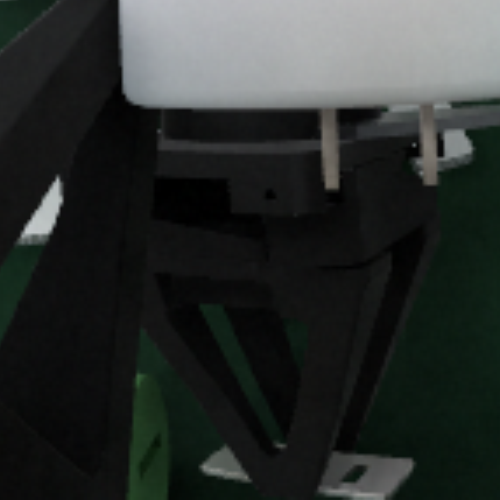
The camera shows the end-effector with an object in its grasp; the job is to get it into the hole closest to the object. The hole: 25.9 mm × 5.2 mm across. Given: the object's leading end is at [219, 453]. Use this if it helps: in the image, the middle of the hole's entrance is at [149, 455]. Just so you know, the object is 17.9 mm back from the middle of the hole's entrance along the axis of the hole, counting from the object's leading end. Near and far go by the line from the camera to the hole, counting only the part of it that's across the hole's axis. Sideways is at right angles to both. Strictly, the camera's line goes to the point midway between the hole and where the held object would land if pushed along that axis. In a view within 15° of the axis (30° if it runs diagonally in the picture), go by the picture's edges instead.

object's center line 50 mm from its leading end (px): [399, 480]
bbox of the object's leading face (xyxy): [198, 436, 238, 471]
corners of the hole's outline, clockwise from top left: [158, 431], [160, 446], [140, 481], [138, 465]
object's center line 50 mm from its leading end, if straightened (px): [407, 450]
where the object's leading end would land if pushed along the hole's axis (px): [153, 450]
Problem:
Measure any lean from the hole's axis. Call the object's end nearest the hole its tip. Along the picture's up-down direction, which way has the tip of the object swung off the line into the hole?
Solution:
Upward
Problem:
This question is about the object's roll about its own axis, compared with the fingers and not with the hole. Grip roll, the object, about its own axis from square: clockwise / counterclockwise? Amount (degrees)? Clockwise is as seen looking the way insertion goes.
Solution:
counterclockwise, 1°
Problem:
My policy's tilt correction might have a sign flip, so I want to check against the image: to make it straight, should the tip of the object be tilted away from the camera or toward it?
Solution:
The tip should be tilted toward the camera.
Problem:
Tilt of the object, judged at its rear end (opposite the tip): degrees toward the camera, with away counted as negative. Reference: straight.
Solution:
17°
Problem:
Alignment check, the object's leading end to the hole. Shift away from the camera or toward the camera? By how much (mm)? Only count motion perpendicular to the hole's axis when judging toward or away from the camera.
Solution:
Unclear from this view: probably between 18 mm toward and 1 mm toward. A closer look or another angle would help.
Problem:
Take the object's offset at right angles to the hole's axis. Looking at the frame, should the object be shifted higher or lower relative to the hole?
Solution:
Lower
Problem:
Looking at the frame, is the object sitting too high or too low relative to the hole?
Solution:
Too high
